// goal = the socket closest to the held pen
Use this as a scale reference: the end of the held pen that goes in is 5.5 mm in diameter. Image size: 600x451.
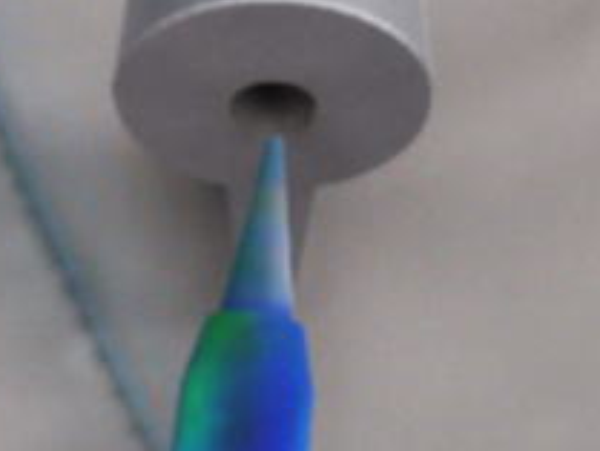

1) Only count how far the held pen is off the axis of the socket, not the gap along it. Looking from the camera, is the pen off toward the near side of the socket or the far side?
Far side
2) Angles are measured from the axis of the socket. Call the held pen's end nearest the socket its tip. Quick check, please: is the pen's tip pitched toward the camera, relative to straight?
Yes
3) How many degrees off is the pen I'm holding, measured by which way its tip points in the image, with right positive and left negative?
5°
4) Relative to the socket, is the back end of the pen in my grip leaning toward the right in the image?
No
